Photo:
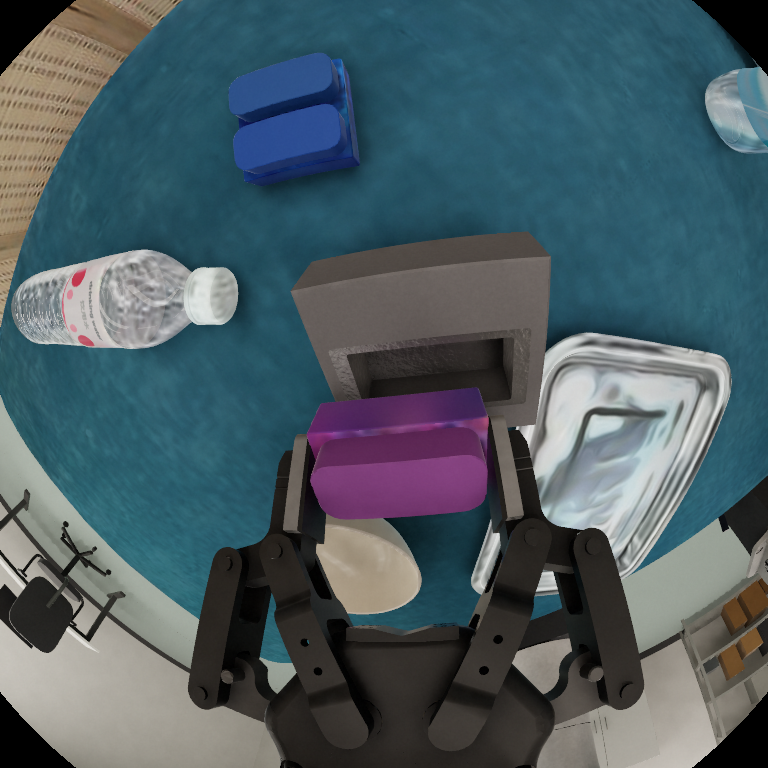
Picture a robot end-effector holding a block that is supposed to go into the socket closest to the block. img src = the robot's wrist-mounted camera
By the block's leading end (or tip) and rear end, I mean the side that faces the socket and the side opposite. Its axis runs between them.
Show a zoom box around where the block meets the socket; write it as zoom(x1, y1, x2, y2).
zoom(170, 200, 540, 570)
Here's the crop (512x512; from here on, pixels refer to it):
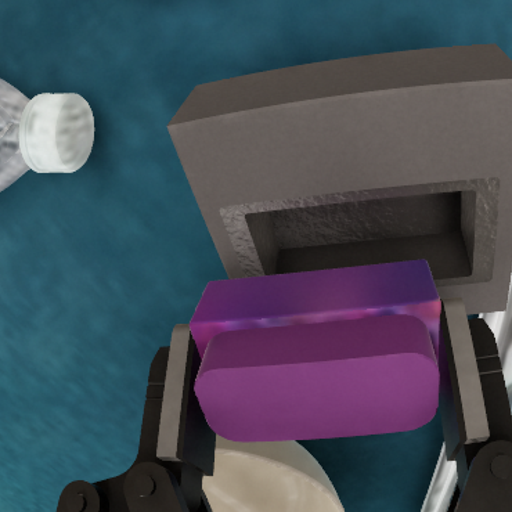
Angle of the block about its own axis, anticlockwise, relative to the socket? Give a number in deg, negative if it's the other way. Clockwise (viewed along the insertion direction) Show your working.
Across its leading end, its midline runs from [219, 323] to [426, 303]
Matched to the socket, that would run from [220, 327] to [426, 299]
So it's rolled about 3° clockwise
So: -3
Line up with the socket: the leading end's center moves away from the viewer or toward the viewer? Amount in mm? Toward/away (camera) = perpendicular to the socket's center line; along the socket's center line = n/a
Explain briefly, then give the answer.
Leading end at [321, 314], socket at [364, 246]
Gap along the axis ≈ 13.4 mm
Pushed straight in, it lands at [324, 282]
Its miss has a component of 36.4 px away from the viewer
Scale that way ≈ 2.44 px/mm
Offset = 36.4 / 2.44 = 14.9 mm
So: Toward, 14.9 mm
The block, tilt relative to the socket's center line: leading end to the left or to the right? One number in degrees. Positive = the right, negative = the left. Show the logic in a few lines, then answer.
Leading end at [321, 314]
30 mm back along its center line: [320, 386]
If it were straight, that would be at [313, 405]
The difference has a component of 6.6 px to the right
At about 4.1 px/mm, that's 6.6 / 4.1 = 1.6 mm
Its rear end leans asin(1.6 / 30) = 3° that way, so its leading end points to the left
So: -3
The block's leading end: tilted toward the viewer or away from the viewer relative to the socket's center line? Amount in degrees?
Away, 14°
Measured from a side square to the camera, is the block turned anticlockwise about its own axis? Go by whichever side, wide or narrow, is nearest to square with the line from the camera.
Yes
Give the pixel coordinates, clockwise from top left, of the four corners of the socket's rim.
[243, 214], [476, 189], [472, 276], [271, 293]
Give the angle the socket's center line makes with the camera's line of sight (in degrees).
41°
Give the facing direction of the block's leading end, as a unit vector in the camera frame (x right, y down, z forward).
[0.05, -0.47, 0.88]
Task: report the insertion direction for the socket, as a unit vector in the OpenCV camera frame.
[0.10, -0.67, 0.74]
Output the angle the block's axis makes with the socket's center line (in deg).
15°
